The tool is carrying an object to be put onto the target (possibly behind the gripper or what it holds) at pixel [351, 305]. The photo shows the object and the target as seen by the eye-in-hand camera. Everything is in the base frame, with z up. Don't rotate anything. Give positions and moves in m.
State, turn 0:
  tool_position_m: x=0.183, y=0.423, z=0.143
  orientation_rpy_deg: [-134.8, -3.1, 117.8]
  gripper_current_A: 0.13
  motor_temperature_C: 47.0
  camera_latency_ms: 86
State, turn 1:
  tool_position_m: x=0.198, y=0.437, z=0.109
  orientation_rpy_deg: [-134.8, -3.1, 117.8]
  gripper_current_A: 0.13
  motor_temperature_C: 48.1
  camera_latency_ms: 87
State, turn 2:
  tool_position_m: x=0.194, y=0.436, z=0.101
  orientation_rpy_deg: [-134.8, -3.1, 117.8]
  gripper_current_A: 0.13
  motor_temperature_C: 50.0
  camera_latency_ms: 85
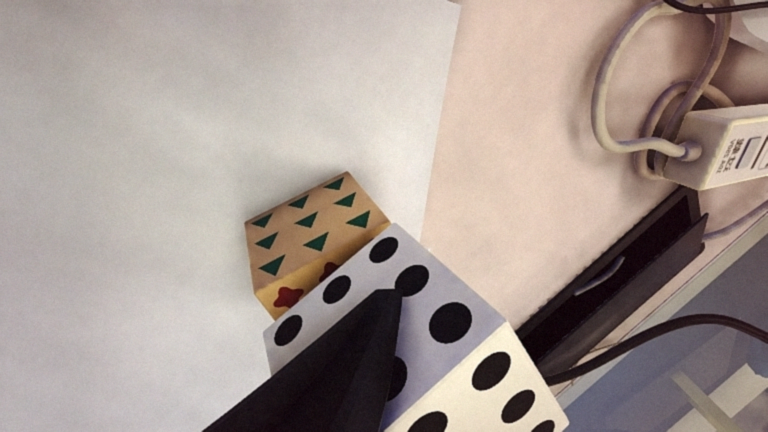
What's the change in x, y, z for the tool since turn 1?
x=-0.004, y=-0.001, z=-0.008
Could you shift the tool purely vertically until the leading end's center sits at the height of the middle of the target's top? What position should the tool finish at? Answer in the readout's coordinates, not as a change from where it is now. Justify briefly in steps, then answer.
Now at x=0.194, y=0.436, z=0.101
Move by x=0.000, y=0.000, z=-0.017
x: 0.194 + 0.000 = 0.194
y: 0.436 + 0.000 = 0.436
z: 0.101 - 0.017 = 0.084
So: x=0.194, y=0.436, z=0.084
